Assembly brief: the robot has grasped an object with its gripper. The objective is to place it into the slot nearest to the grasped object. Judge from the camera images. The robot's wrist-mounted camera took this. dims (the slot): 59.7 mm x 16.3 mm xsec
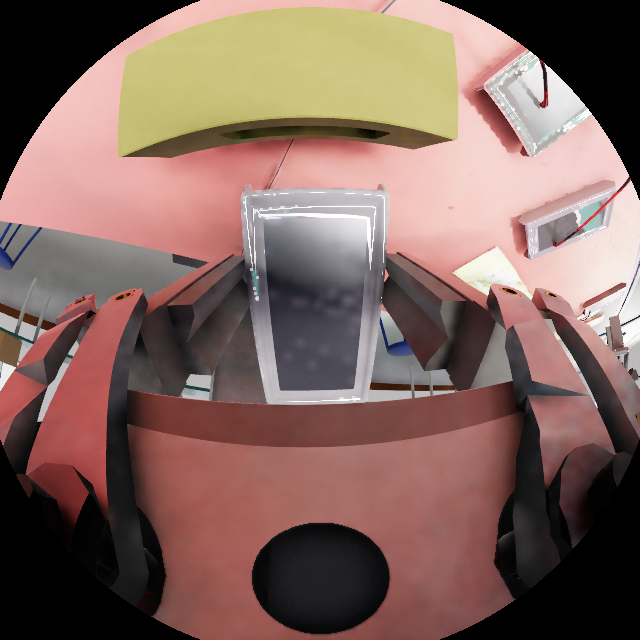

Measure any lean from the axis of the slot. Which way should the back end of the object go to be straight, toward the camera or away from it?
Away from the camera, by 6°.
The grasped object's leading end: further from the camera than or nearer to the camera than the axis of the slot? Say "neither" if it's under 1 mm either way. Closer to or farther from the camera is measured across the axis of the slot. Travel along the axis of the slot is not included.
further
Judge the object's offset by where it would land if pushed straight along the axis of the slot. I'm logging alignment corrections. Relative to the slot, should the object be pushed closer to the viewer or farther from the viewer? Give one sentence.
It should be pushed closer to the viewer.
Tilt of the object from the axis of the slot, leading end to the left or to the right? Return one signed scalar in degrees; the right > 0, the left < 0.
-1
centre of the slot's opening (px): (304, 130)
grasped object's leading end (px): (315, 180)
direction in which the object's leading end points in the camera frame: [0.00, -0.89, -0.45]
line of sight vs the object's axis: 83°
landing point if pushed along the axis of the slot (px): (316, 135)
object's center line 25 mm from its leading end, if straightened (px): (314, 238)
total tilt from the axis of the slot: 6°
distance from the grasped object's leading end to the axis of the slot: 9.5 mm
